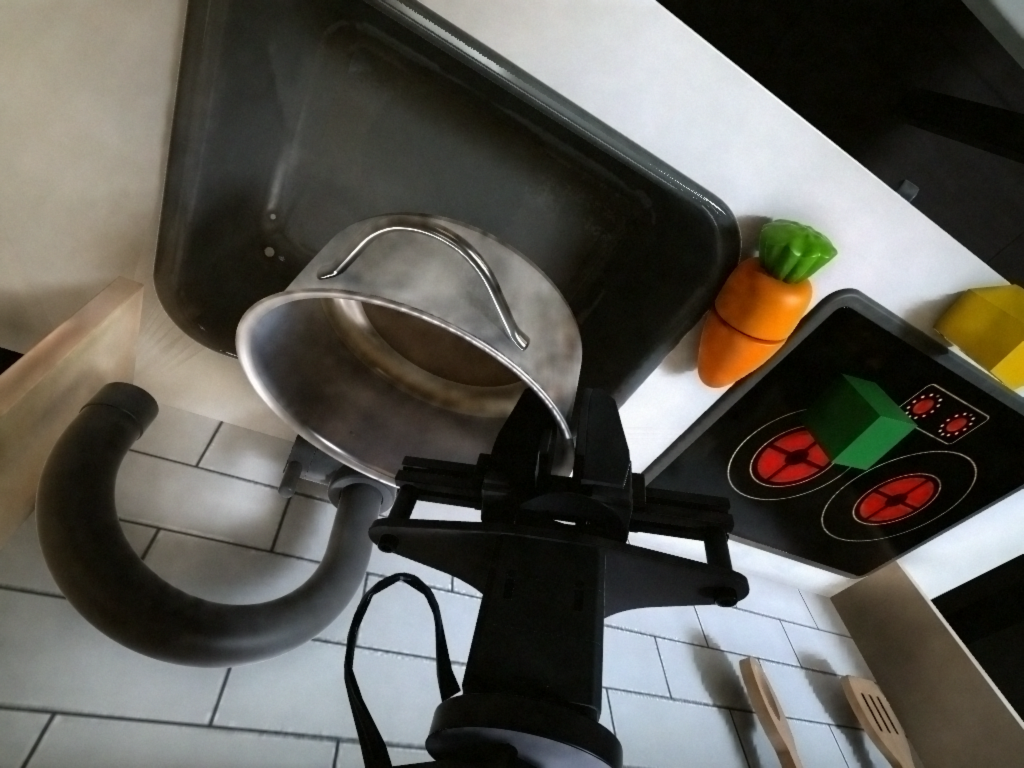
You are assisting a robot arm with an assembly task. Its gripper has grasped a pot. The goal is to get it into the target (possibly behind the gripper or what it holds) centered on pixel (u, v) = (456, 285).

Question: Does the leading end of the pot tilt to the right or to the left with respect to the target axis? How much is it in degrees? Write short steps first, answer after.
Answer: Leading end at (453, 322)
50 mm back along its center line: (406, 419)
If it were straight, that would be at (449, 401)
The difference has a component of 43.9 px to the left
At about 2.92 px/mm, that's 43.9 / 2.92 = 15.0 mm
Its back end leans asin(15.0 / 50) = 17° that way, so its leading end points to the right
So: Right, 17°
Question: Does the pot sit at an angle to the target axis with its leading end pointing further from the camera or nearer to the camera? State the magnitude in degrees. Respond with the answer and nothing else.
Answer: Nearer, 16°
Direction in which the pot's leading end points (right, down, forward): [0.27, -0.77, 0.58]
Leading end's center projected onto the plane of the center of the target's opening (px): (455, 283)
